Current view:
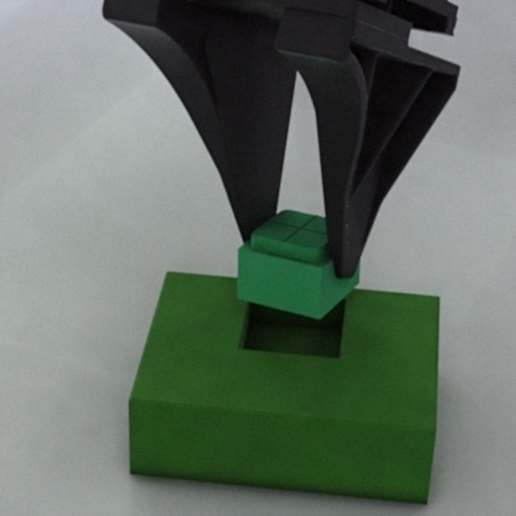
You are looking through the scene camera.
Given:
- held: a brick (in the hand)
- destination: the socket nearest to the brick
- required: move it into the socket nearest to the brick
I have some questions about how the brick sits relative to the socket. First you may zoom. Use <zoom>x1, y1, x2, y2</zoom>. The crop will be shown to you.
<zoom>200, 200, 410, 410</zoom>
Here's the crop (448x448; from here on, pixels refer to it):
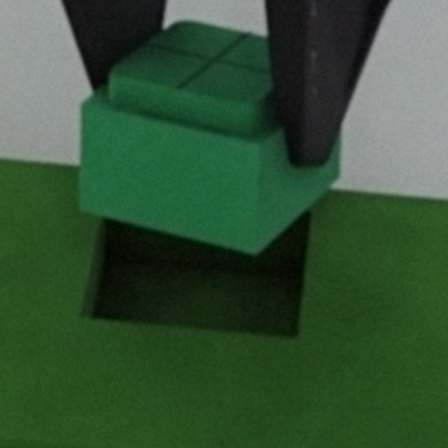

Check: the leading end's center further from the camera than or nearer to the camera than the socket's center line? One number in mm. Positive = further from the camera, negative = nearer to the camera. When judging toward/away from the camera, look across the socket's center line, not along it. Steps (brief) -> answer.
Leading end at [211, 194], socket at [198, 263]
Gap along the axis ≈ 11.7 mm
Pushed straight in, it lands at [207, 252]
Its miss has a component of 11.6 px further from the camera
Scale that way ≈ 3.61 px/mm
Offset = 11.6 / 3.61 = 3.2 mm
=> +3.2

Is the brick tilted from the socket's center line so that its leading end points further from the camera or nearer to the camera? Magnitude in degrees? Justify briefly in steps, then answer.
Leading end at [211, 194]
20 mm back along its center line: [214, 82]
If it were straight, that would be at [217, 91]
The difference has a component of 10.6 px further from the camera
At about 3.44 px/mm, that's 10.6 / 3.44 = 3.1 mm
Its top leans asin(3.1 / 20) = 9° that way, so its leading end points nearer to the camera
=> 9 degrees nearer

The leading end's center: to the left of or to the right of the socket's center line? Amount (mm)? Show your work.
Leading end at [211, 194], socket at [198, 263]
Gap along the axis ≈ 11.7 mm
Pushed straight in, it lands at [207, 252]
Its miss has a component of 8.6 px to the right
Scale that way ≈ 6.09 px/mm
Offset = 8.6 / 6.09 = 1.4 mm
=> 1.4 mm right

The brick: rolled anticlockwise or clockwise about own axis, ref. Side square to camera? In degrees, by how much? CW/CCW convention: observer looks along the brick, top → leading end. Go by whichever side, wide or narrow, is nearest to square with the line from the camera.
26 degrees clockwise

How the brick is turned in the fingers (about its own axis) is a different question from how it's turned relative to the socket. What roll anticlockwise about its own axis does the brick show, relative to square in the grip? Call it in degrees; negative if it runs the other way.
0

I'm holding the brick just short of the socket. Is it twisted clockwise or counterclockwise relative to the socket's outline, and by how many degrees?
Clockwise, 22 degrees.

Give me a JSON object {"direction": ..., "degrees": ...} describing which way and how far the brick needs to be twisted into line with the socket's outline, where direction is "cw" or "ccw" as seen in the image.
{"direction": "ccw", "degrees": 22}

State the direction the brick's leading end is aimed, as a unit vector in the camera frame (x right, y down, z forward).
[-0.01, 0.91, 0.43]

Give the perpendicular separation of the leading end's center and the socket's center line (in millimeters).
3.5
